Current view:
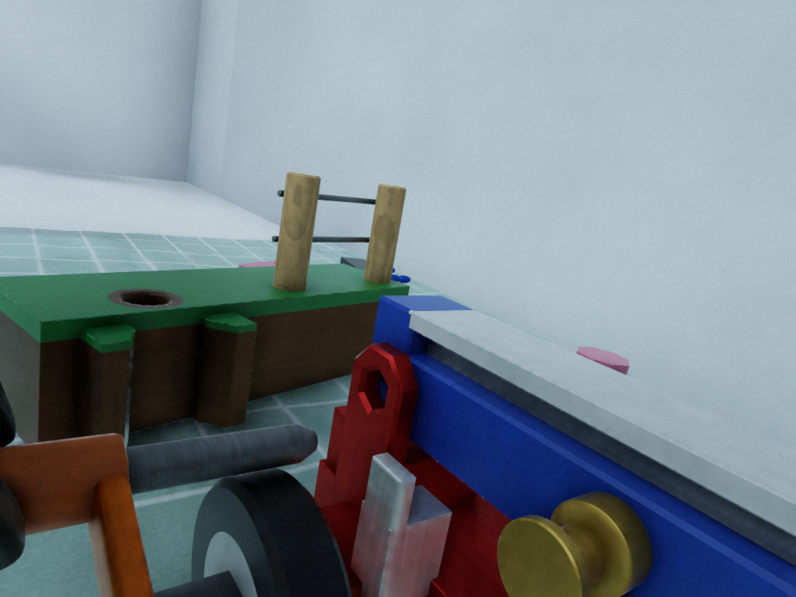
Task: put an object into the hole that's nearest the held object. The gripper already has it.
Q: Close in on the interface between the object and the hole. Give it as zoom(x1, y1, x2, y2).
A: zoom(160, 300, 420, 560)
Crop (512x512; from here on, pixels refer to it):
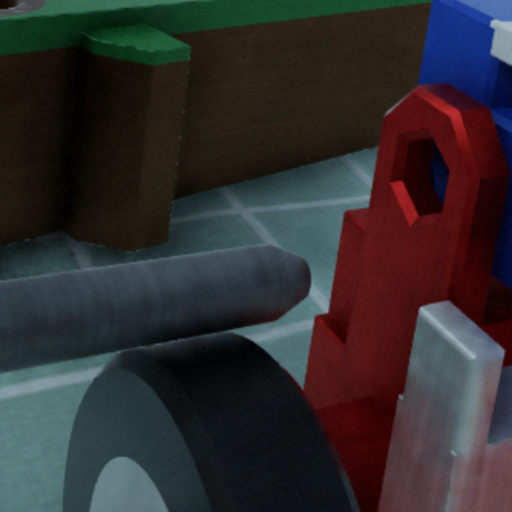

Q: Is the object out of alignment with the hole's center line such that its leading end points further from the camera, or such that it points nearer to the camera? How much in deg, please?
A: Further, 1.2°

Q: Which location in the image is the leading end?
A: x=302, y=276

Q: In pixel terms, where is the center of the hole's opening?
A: x=418, y=177

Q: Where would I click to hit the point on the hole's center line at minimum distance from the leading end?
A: x=315, y=189

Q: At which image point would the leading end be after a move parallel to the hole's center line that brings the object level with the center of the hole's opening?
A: x=404, y=259

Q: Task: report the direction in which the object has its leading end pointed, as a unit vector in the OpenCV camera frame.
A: [0.78, 0.01, 0.62]

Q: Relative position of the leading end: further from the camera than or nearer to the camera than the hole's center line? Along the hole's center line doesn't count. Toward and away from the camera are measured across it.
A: Further

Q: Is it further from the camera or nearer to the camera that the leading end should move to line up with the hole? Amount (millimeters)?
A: Nearer, 5.1 mm

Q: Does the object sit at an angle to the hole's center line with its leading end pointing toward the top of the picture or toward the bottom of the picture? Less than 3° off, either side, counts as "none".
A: none

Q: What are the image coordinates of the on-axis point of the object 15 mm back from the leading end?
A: x=168, y=299
